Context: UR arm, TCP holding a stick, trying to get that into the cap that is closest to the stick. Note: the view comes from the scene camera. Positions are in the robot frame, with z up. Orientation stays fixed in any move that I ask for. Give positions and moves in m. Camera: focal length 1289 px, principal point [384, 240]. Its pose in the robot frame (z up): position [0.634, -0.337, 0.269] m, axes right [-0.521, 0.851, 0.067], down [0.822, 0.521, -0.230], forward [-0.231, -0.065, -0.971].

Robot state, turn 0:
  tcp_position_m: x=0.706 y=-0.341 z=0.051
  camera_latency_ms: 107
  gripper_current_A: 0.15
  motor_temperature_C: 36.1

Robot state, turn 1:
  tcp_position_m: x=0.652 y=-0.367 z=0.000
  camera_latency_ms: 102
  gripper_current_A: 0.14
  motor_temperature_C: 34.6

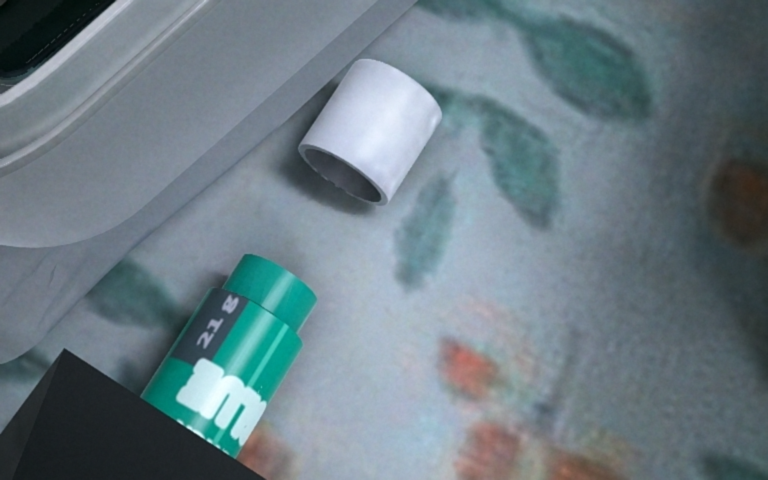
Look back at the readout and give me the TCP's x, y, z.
x=0.652 y=-0.367 z=0.000
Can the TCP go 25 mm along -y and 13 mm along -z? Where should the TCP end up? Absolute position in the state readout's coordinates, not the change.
x=0.652 y=-0.392 z=-0.013
